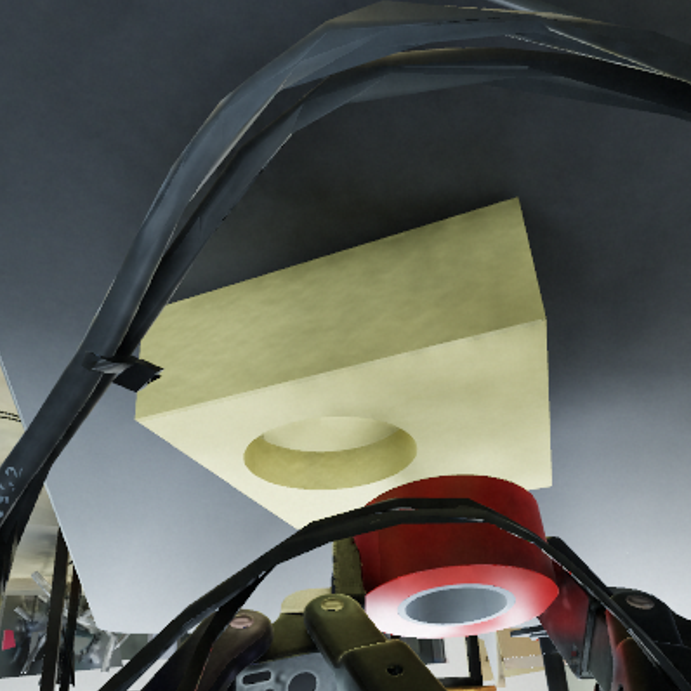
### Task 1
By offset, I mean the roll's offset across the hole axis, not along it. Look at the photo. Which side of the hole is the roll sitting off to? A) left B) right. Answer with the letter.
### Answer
B
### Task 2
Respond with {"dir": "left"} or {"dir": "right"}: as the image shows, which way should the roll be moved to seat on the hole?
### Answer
{"dir": "left"}
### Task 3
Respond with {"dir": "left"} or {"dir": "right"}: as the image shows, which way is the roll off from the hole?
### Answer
{"dir": "right"}
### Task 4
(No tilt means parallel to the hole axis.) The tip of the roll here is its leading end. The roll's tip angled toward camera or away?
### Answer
away
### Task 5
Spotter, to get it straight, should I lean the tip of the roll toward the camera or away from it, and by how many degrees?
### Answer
Toward the camera, 11°
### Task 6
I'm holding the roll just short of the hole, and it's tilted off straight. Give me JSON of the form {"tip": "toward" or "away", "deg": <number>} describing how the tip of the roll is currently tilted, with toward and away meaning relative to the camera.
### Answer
{"tip": "away", "deg": 11}
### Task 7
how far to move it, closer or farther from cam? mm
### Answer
farther, 3 mm
